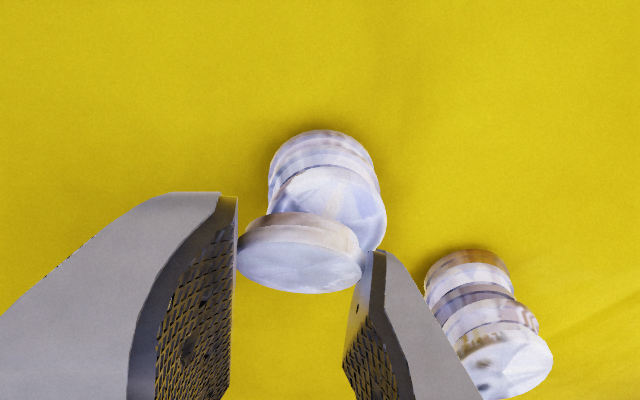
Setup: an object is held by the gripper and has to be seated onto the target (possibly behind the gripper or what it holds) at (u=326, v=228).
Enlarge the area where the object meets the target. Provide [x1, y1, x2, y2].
[110, 80, 430, 400]
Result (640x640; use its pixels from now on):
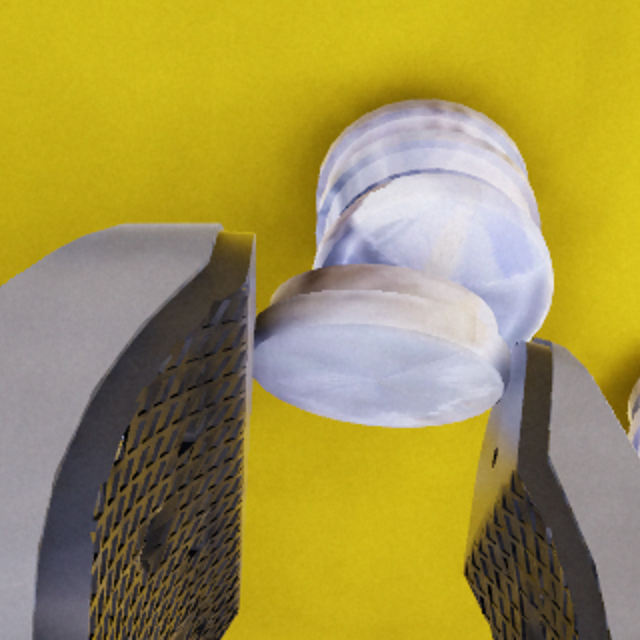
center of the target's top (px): [432, 297]
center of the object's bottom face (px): [382, 321]
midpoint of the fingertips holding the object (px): [384, 325]
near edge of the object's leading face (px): [372, 262]
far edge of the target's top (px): [433, 387]
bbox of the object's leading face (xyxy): [268, 262, 498, 369]
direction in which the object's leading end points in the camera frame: [0.08, -0.85, 0.53]
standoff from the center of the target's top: 4.9 mm
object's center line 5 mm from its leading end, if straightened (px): [382, 354]
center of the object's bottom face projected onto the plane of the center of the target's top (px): [383, 291]
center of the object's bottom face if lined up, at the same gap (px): [434, 327]
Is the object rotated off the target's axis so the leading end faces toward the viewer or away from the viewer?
toward
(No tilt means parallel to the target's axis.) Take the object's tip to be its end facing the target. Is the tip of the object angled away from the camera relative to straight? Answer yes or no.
no
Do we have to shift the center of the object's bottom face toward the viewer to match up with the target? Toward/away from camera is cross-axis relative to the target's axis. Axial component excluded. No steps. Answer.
no
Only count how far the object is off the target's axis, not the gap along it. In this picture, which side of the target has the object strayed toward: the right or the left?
It has strayed toward the left.
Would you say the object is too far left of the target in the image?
Yes
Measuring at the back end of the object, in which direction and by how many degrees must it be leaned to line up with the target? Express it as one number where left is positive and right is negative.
-6°
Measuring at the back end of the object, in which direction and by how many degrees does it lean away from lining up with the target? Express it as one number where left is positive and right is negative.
+6°
